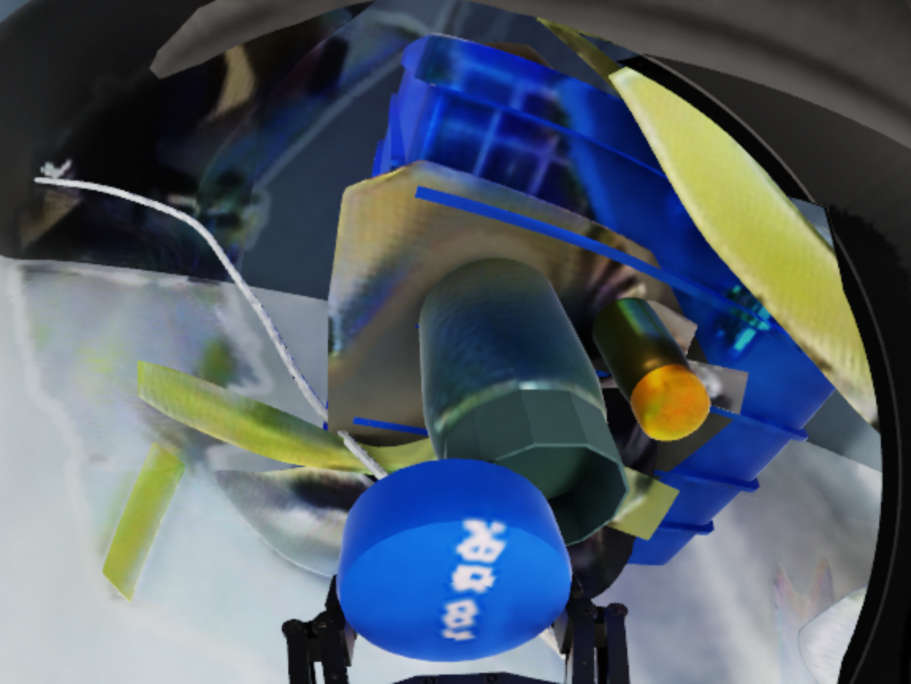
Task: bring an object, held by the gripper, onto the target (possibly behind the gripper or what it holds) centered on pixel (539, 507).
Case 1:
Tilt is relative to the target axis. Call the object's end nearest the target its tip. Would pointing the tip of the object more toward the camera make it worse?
No
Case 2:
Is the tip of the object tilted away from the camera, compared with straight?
Yes
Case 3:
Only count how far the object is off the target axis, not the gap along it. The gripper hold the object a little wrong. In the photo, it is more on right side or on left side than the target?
Left side
